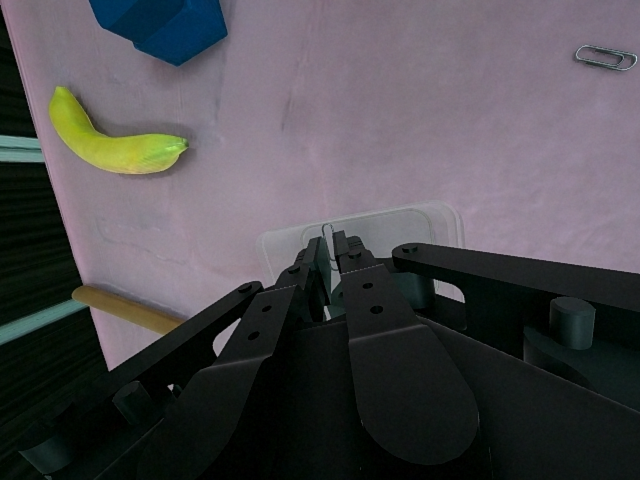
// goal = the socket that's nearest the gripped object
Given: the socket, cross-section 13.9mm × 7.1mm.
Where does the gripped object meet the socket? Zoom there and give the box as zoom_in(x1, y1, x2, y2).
zoom_in(270, 190, 400, 320)
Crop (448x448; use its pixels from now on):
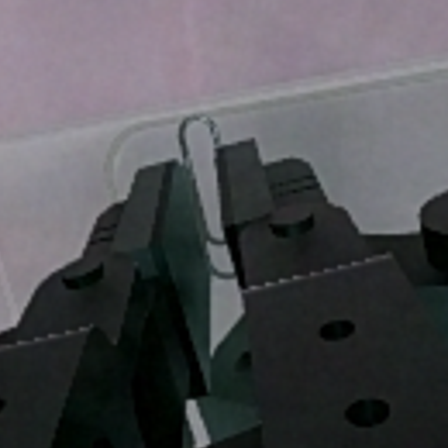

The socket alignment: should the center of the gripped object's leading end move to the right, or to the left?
Right

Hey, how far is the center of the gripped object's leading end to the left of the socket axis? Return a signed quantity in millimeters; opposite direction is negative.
2

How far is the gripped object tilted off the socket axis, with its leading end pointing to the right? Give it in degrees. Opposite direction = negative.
-4.5

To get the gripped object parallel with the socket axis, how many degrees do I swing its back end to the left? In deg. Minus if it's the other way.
4.5

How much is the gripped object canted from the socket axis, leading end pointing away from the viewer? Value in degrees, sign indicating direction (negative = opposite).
-12.2

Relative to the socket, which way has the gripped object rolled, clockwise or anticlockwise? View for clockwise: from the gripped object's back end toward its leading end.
Anticlockwise

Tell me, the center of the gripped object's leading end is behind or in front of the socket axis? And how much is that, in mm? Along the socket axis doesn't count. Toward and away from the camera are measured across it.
2 mm in front

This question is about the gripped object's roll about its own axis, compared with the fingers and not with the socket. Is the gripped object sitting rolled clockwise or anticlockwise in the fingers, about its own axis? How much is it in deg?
Unclear from this view: probably between 3.0 deg anticlockwise and 37.0 deg anticlockwise. A closer look or another angle would help.

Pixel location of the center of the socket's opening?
(272, 357)

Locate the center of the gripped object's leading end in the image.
(232, 279)

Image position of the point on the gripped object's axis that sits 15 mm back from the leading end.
(210, 192)

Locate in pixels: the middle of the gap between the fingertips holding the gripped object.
(213, 223)

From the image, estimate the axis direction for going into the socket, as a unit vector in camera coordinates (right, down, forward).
[0.33, 0.93, 0.19]

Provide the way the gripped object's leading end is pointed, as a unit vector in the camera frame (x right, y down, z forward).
[0.25, 0.97, -0.01]

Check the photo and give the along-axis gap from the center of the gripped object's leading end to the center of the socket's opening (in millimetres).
17

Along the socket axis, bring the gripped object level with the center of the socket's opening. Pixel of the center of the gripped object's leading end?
(262, 365)
